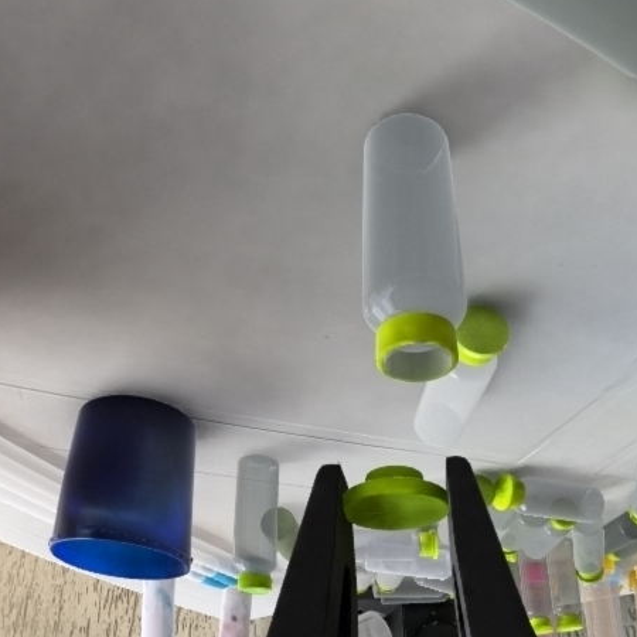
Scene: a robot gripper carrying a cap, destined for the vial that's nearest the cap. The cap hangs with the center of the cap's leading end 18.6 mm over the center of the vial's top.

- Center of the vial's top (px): (417, 363)
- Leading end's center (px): (394, 476)
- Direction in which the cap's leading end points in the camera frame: [-0.05, -0.85, 0.53]
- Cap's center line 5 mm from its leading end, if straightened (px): (395, 505)
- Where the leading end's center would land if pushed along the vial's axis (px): (390, 379)
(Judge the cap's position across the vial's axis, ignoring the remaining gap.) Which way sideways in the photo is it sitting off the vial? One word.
left
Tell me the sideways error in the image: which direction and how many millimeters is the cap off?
Left, 4.9 mm
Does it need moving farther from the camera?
No.
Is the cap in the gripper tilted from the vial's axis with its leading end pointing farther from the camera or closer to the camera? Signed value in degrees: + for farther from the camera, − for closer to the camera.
2
